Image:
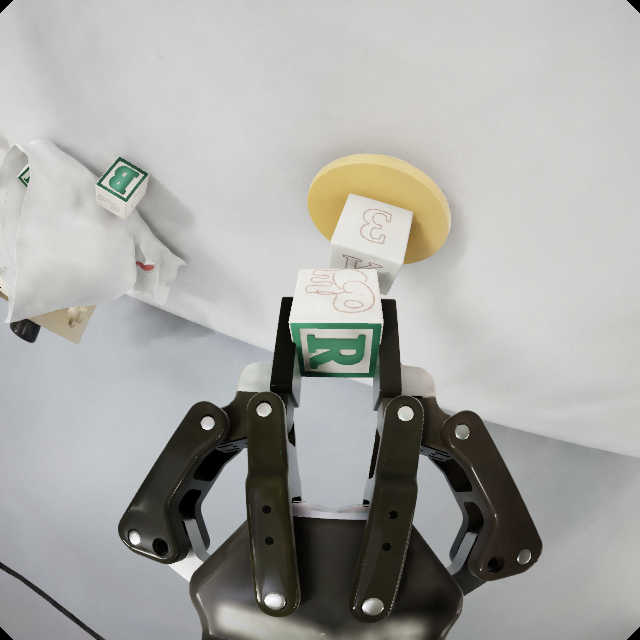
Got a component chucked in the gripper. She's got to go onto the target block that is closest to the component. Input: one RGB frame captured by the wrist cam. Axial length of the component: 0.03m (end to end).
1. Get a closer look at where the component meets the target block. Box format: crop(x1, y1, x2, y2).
crop(210, 180, 430, 400)
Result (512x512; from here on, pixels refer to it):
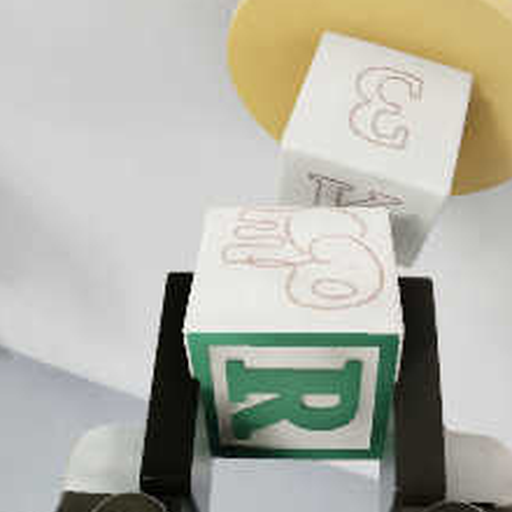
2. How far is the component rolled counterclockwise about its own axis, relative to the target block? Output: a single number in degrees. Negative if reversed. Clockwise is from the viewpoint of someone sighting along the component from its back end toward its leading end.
+9.5
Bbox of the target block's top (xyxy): [270, 143, 450, 272]
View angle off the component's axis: 39.4°
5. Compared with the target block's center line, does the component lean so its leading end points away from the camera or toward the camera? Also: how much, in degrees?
Away, 26.0°
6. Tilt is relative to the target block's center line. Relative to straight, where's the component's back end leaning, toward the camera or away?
It's leaning toward the camera.
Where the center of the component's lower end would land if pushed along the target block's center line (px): (321, 206)
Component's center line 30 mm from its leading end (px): (294, 401)
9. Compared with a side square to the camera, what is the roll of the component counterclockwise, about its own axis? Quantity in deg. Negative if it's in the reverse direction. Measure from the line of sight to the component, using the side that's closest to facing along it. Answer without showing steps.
+2.3
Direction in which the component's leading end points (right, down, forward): [0.07, -0.69, 0.72]
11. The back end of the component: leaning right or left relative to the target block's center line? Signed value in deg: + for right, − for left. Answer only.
+11.1
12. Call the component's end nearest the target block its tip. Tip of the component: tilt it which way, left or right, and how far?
11.1° to the right
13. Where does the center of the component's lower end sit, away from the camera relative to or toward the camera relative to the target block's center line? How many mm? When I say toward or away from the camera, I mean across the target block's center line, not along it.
Away, 1.0 mm
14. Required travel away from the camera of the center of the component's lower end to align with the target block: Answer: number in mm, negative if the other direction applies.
-1.0
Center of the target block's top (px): (351, 213)
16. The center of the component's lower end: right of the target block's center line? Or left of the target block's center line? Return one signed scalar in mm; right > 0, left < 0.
-5.9
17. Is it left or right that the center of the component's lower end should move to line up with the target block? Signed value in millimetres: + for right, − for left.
+5.9
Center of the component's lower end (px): (298, 273)
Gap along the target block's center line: 14.8 mm
